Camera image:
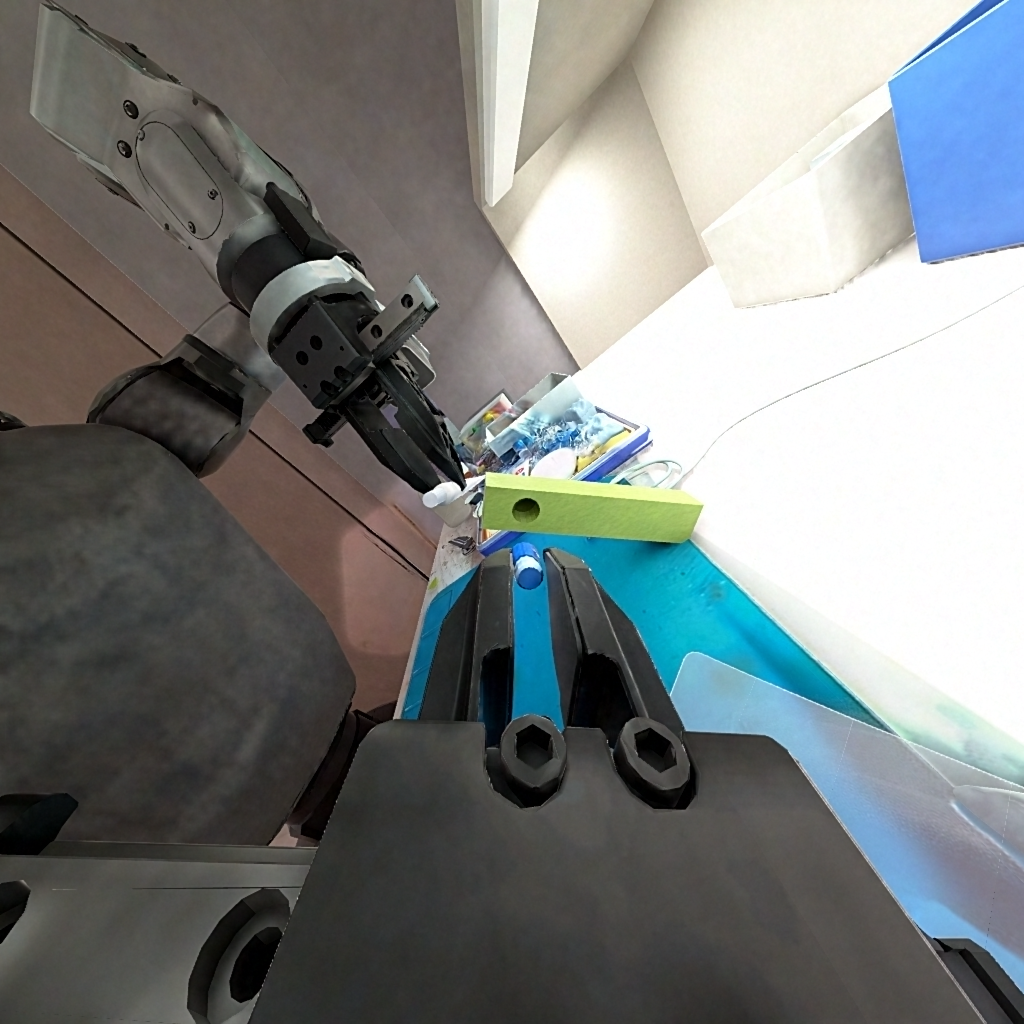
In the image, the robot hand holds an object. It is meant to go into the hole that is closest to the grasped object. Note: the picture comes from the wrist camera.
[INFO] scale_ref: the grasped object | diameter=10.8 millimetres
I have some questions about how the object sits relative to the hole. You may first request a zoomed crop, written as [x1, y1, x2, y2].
[430, 460, 600, 630]
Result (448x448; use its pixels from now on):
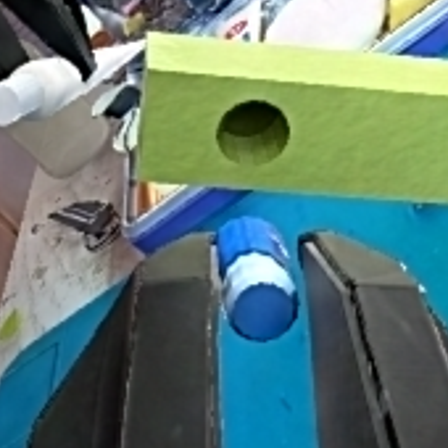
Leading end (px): [246, 252]
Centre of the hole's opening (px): [253, 133]
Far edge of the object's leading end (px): [254, 286]
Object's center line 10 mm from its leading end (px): [254, 280]
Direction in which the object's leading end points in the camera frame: [-0.07, -0.23, 0.97]
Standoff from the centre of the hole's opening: 27.7 mm
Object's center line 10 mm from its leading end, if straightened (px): [254, 295]
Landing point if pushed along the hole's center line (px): [228, 159]
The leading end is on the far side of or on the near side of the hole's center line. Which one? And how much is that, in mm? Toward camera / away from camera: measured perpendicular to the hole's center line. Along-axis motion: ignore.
3.8 mm to the far side
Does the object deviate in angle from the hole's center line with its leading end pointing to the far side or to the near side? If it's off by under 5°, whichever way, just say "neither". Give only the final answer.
Far side
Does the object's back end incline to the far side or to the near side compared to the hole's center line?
Near side
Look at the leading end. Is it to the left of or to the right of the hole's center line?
Left
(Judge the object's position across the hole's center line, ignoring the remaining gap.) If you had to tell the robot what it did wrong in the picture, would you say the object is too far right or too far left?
I'd say it's too far left.
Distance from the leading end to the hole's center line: 6.3 mm
